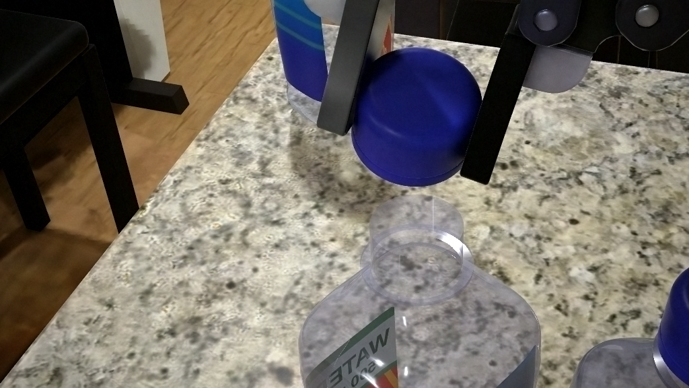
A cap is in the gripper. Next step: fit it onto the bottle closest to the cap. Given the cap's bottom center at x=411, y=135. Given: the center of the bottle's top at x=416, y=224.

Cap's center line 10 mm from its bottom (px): x=417, y=111
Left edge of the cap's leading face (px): x=350, y=131
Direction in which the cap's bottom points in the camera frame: [-0.07, 0.52, 0.85]
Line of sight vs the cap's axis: 36°
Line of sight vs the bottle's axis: 47°
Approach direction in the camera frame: [0.06, 0.76, 0.65]
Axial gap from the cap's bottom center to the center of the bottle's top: 29 mm
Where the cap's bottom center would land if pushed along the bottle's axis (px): x=412, y=221
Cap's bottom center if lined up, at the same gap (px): x=415, y=138
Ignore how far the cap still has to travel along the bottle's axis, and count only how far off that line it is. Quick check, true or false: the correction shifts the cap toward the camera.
True
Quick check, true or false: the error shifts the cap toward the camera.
False
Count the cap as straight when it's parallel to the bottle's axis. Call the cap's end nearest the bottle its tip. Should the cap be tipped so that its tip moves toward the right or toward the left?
Its tip should move toward the right.
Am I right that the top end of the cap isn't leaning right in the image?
No
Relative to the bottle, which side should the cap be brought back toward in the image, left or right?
Right
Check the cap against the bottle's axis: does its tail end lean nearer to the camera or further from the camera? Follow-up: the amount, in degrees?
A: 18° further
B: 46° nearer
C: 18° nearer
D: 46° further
C
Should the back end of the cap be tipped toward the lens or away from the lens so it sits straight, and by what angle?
Away from the lens, 18°
